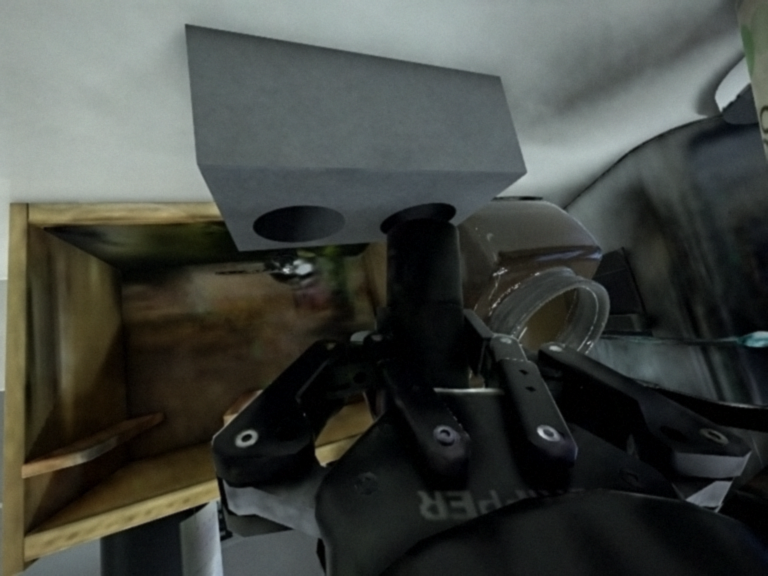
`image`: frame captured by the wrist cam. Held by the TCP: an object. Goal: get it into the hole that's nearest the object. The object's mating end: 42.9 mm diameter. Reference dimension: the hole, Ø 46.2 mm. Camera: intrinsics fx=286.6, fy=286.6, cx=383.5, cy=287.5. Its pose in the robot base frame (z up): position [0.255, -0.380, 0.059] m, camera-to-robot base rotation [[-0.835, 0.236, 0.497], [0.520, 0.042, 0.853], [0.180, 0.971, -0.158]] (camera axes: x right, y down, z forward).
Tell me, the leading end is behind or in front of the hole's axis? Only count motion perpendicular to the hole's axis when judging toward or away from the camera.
Behind
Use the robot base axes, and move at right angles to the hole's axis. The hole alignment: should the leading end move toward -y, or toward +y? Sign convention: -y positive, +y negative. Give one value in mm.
3
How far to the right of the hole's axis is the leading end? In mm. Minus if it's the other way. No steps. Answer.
1
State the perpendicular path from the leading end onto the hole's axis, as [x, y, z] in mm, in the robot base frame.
[-0.3, -2.9, 0.0]
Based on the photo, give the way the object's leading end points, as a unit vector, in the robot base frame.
[-0.11, 0.19, -0.98]
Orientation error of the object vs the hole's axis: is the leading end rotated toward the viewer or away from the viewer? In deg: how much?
Away, 8°
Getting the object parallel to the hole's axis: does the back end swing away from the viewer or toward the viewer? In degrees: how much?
Away, 8°
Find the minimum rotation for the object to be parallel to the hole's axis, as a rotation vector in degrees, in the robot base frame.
[-11, -6, 0]
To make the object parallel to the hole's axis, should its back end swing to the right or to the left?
Right
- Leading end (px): (421, 235)
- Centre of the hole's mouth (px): (417, 221)
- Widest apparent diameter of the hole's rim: 78 px
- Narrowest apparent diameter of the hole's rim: 28 px
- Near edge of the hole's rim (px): (414, 206)
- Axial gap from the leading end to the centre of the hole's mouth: 8 mm
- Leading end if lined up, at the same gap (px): (420, 233)
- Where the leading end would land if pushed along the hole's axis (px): (419, 222)
